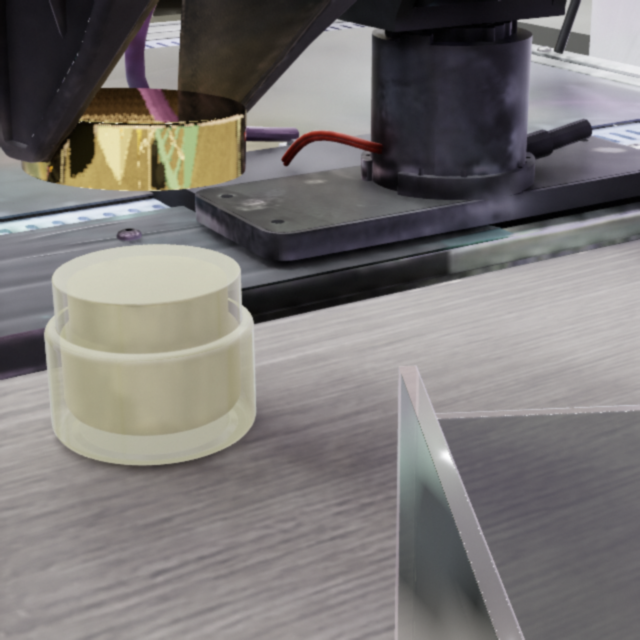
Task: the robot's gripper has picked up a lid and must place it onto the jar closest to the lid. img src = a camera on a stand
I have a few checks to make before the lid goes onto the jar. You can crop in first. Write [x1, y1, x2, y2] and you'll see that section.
[0, 40, 360, 400]
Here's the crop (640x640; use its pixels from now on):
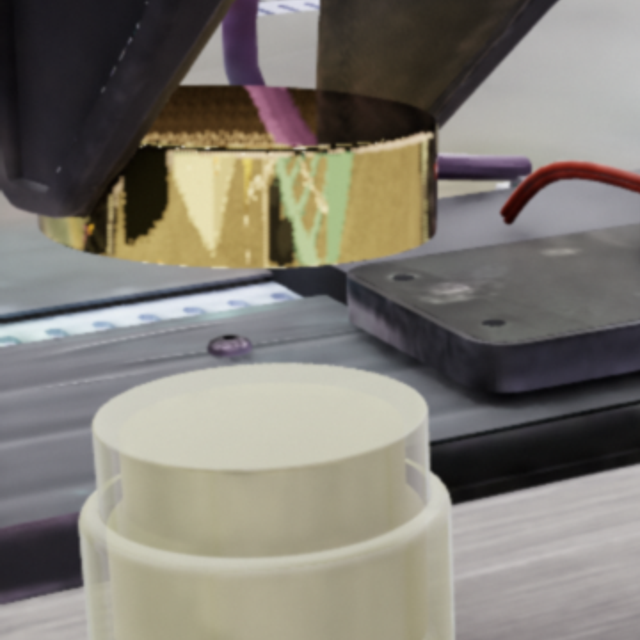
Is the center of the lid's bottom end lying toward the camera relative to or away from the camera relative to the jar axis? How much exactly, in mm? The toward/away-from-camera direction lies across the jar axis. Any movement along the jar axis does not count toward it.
1.3 mm away
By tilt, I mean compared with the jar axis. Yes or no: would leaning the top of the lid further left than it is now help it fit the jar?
yes
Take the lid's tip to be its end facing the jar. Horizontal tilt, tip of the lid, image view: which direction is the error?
Left
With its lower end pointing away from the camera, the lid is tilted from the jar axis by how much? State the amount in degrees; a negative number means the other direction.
-2
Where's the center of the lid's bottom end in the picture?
[239, 225]
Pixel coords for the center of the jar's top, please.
[261, 412]
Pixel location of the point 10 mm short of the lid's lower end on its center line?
[239, 154]
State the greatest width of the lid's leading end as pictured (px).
398
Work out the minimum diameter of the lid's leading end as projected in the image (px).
80
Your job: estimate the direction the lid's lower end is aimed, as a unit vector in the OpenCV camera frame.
[-0.04, 0.95, 0.31]
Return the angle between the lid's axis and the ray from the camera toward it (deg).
78
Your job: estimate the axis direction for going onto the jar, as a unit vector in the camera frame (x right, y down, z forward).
[0.01, 0.94, 0.35]
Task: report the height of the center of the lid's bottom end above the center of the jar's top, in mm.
27.3
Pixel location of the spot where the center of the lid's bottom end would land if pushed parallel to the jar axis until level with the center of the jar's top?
[249, 409]
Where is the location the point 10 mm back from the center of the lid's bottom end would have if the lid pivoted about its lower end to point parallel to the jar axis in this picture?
[235, 154]
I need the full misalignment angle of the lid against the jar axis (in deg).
4
